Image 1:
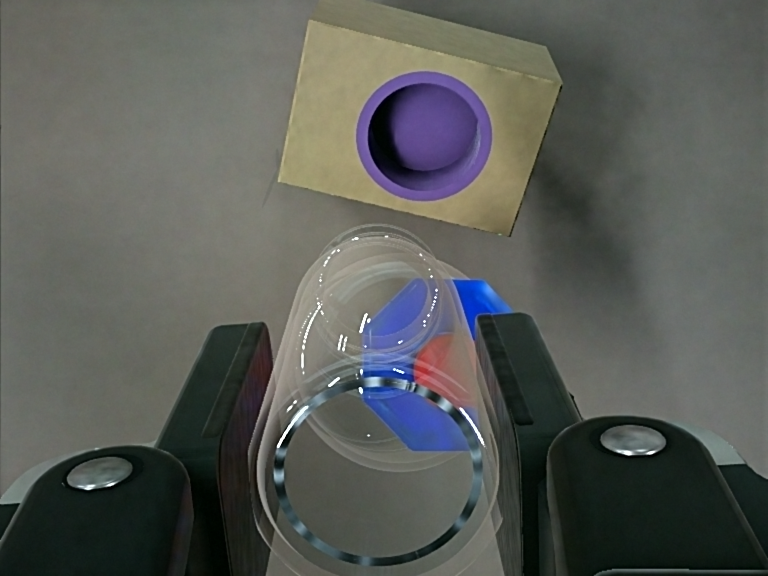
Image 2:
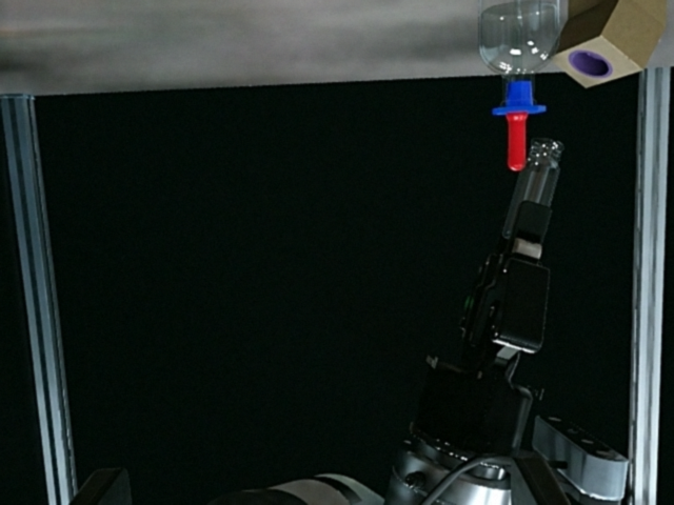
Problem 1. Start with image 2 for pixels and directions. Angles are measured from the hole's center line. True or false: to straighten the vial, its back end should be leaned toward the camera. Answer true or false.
true
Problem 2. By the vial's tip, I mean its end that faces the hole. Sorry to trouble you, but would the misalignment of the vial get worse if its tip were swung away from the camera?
No
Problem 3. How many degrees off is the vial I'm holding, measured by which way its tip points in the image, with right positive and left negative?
-12°
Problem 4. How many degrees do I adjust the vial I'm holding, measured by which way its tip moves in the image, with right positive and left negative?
12°
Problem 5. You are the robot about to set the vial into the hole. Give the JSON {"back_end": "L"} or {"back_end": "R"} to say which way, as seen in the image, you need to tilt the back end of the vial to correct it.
{"back_end": "L"}
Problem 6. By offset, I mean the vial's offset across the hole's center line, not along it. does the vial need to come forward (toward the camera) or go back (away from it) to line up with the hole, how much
back, 8.1 mm
